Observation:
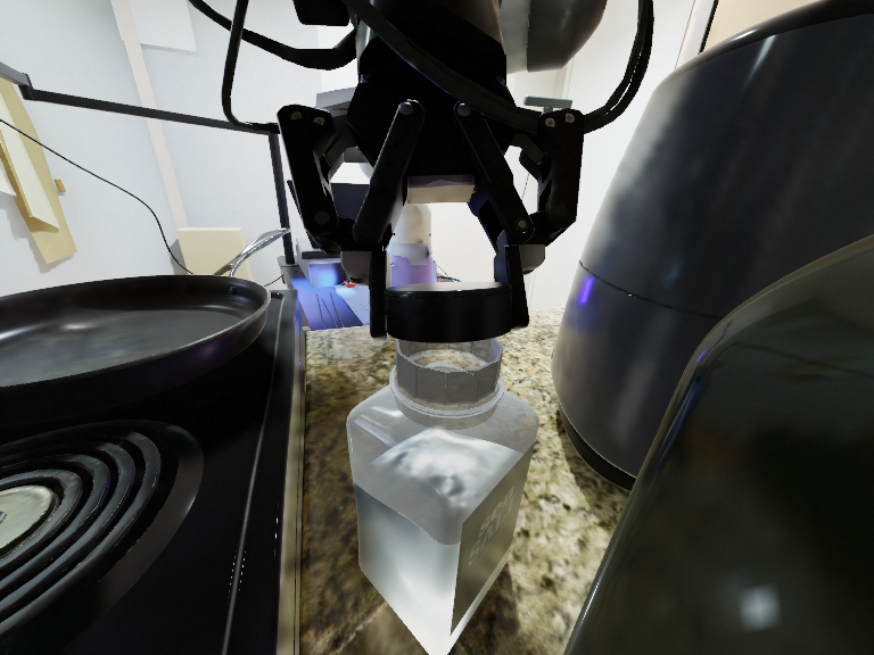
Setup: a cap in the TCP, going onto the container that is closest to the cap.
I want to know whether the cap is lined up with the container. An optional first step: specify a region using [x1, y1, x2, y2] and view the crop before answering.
[370, 230, 550, 410]
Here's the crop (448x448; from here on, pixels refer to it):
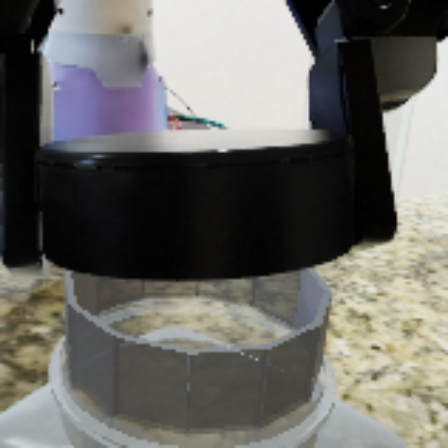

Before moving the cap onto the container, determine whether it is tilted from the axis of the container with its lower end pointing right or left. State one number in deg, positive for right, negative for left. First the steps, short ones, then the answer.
Lower end at [197, 244]
10 mm back along its center line: [195, 189]
If it were straight, that would be at [200, 192]
The difference has a component of 5.6 px left
At about 5.66 px/mm, that's 5.6 / 5.66 = 1.0 mm
Its top leans asin(1.0 / 10) = 6° that way, so its lower end points right
Answer: +6

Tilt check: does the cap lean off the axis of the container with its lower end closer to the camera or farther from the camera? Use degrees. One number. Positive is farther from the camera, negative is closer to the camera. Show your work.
Lower end at [197, 244]
10 mm back along its center line: [195, 189]
If it were straight, that would be at [200, 192]
The difference has a component of 4.3 px farther from the camera
At about 1.96 px/mm, that's 4.3 / 1.96 = 2.2 mm
Its top leans asin(2.2 / 10) = 13° that way, so its lower end points closer to the camera
Answer: -13
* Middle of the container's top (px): [197, 281]
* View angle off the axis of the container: 63 degrees
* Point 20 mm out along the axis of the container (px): [204, 180]
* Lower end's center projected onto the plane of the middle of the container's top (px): [194, 281]
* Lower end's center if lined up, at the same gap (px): [199, 244]
